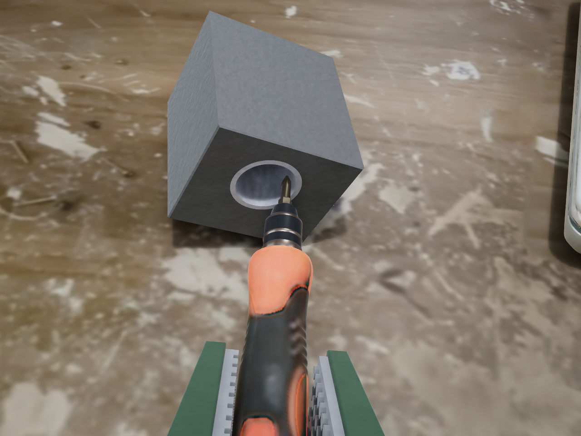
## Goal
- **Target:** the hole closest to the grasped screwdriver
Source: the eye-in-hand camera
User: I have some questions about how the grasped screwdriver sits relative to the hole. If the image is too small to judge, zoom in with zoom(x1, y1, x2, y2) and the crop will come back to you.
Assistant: zoom(130, 50, 390, 310)
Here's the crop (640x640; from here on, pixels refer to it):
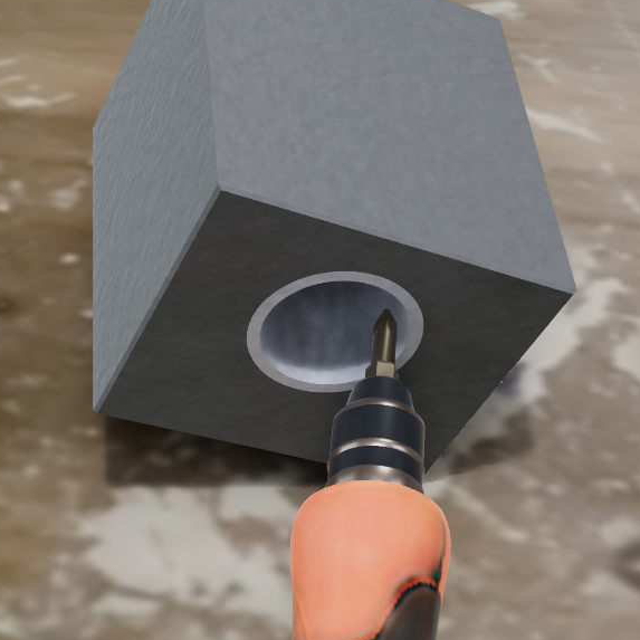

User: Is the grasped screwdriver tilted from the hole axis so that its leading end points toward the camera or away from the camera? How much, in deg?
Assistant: toward, 2 deg

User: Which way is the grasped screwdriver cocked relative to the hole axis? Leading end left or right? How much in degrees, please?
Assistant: right, 10 deg

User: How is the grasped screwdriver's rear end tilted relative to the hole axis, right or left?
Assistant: left

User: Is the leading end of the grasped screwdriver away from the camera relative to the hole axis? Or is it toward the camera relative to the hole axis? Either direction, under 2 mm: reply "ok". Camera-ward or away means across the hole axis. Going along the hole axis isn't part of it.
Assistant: toward

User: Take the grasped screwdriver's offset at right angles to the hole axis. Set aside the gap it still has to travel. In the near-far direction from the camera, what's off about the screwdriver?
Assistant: It's too near the camera.

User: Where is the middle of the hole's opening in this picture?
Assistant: [335, 334]

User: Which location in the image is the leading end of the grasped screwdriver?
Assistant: [386, 310]

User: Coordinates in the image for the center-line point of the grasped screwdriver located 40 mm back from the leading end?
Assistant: [368, 586]

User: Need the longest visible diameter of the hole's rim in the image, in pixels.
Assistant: 152 px

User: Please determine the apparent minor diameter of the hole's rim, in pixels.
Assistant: 102 px

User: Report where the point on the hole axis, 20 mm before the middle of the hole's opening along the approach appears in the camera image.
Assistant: [352, 457]

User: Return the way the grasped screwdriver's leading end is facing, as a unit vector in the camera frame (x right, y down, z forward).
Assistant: [0.05, -0.80, 0.60]

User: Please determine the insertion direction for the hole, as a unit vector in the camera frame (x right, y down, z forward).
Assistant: [-0.13, -0.77, 0.63]

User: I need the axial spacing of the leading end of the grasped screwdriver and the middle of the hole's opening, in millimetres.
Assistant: 0 mm

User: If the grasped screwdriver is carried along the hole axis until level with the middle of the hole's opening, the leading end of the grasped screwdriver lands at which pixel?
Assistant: [386, 308]

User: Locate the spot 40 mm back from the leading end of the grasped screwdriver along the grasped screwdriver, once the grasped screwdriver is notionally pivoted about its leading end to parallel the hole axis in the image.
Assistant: [432, 576]
